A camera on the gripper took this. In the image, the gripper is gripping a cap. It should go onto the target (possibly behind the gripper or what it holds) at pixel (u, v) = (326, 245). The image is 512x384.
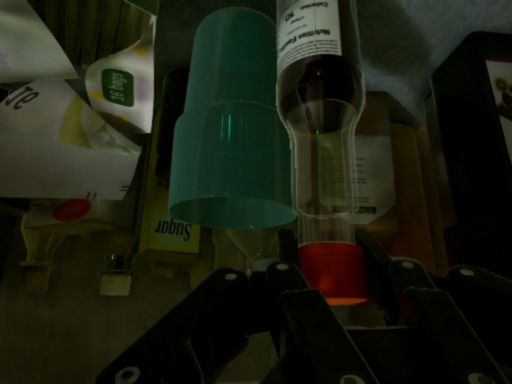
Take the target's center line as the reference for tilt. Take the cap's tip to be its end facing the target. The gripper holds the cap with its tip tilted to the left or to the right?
The tip is tilted to the left.
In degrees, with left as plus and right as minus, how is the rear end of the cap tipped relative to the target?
-3°
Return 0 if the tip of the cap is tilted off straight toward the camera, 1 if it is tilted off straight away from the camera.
1
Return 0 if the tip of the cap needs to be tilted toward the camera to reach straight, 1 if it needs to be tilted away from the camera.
0
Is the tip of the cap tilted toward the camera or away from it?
away
